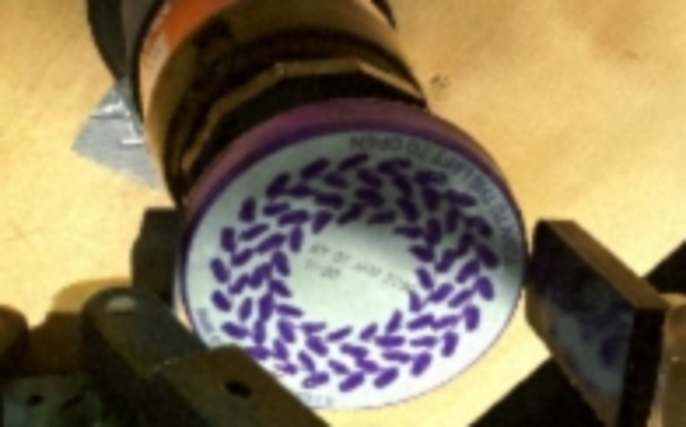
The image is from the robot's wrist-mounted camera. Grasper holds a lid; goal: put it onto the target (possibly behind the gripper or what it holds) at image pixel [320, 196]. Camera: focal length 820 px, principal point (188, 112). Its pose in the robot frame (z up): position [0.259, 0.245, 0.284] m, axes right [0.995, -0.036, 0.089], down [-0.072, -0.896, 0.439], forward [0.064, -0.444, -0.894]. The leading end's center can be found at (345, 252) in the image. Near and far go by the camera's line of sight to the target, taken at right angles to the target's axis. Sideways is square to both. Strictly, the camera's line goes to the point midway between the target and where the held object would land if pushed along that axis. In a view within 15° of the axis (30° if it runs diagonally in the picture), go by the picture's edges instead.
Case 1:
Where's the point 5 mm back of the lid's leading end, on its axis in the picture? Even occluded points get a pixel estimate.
(349, 267)
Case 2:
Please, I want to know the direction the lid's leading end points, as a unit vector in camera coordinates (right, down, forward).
[0.01, -0.41, 0.91]
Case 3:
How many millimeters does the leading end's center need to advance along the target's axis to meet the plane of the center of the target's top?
20.0 mm
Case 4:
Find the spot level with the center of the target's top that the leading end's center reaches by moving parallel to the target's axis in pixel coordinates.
(321, 198)
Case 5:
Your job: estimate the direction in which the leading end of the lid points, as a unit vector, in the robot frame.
[0.10, -0.03, -0.99]
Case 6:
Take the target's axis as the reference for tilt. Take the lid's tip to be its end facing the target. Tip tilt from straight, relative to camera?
4° away from the camera.
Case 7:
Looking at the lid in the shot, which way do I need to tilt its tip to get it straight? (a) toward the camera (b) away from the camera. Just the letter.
a
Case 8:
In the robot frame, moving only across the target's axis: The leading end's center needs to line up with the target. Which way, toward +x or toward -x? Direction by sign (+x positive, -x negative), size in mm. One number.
-0.3
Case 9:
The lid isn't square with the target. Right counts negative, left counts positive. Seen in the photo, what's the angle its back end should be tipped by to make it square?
-5°
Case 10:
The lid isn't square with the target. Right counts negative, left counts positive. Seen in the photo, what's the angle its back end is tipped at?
5°
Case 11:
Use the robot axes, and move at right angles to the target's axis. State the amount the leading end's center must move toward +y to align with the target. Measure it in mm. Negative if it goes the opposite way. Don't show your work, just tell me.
0.5
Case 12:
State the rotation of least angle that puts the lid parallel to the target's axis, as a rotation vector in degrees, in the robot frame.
[2, 6, 0]
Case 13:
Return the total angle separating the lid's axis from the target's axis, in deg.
6 degrees
